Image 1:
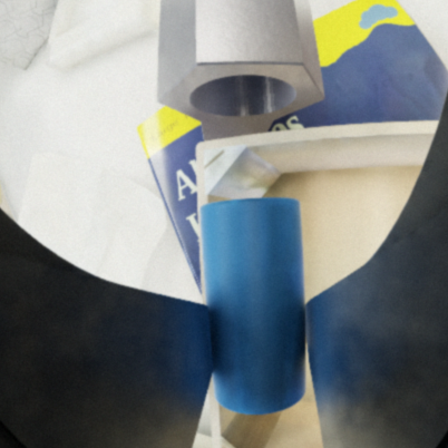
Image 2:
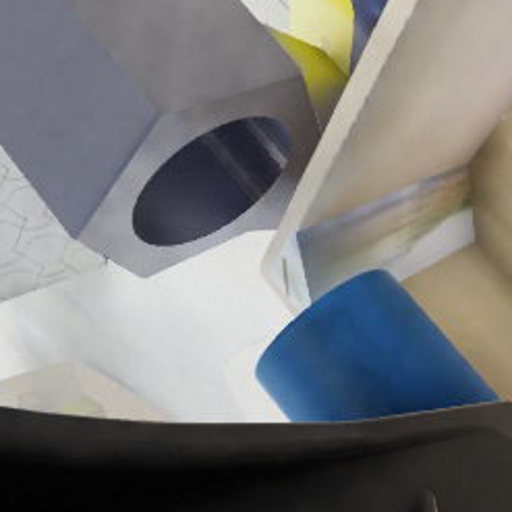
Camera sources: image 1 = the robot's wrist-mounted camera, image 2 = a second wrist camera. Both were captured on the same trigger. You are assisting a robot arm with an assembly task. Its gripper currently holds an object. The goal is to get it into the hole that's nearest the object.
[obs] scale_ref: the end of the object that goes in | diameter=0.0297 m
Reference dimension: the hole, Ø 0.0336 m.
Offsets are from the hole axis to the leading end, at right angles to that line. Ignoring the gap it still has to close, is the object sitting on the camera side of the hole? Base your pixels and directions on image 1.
Yes
